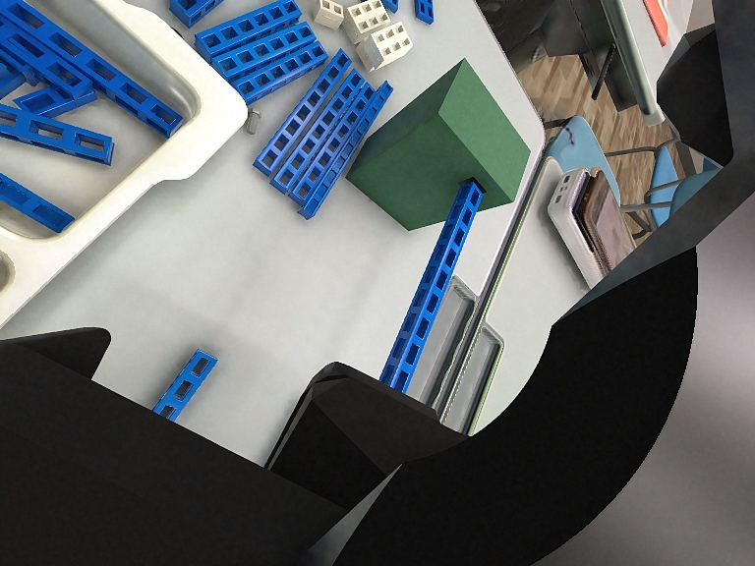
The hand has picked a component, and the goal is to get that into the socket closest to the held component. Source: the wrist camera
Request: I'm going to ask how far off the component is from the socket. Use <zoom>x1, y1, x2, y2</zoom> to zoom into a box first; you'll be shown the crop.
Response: <zoom>430, 140, 530, 240</zoom>
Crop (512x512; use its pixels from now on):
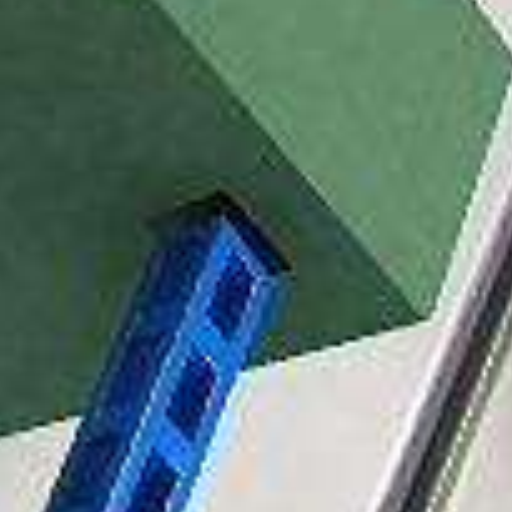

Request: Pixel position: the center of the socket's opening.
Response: (217, 245)

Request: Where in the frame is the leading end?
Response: (216, 257)

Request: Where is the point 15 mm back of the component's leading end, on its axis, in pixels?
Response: (166, 379)

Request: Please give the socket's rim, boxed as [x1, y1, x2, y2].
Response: [142, 188, 294, 296]

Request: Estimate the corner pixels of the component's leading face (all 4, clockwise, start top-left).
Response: (156, 232), (225, 213), (275, 282), (207, 298)

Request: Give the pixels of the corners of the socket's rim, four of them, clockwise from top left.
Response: (142, 221), (223, 188), (294, 269), (212, 296)

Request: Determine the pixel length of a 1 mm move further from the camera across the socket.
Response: 6.9

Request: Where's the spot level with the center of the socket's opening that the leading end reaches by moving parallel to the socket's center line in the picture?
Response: (227, 228)

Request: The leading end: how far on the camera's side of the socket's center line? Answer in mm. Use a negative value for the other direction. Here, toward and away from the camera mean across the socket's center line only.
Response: 2.7
